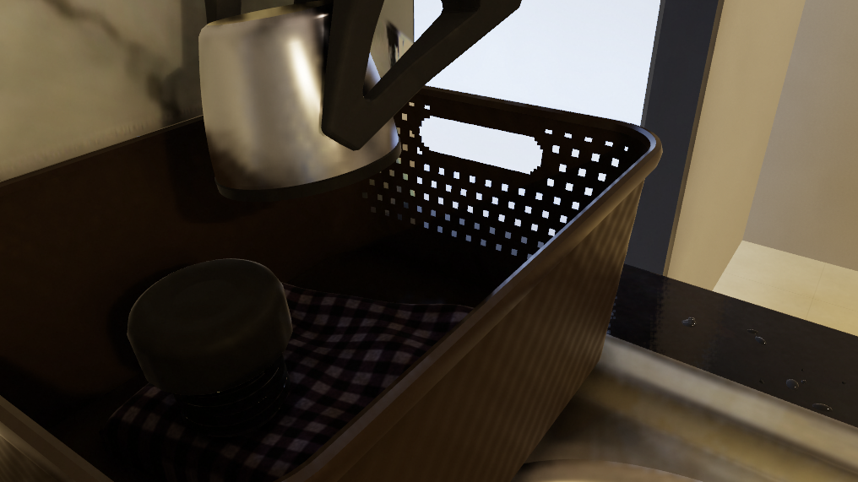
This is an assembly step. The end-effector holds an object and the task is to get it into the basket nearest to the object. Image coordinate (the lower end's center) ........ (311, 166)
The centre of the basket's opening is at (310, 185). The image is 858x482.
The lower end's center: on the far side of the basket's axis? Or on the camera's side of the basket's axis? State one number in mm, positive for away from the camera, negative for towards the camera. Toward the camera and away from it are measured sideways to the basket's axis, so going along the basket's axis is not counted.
3
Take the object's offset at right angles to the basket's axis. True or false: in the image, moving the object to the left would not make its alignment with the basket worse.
True
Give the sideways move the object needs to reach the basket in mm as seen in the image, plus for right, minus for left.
-1 mm
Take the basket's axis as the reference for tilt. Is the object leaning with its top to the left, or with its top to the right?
Top to the left
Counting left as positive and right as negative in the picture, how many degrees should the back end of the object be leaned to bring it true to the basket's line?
-8°
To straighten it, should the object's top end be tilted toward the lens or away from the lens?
Toward the lens, 6 degrees.
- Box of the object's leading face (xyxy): [218, 137, 401, 202]
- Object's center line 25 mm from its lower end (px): (294, 96)
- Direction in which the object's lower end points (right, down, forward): [0.15, 0.90, 0.41]
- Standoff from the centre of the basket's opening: 6 mm
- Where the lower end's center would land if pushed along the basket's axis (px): (312, 182)
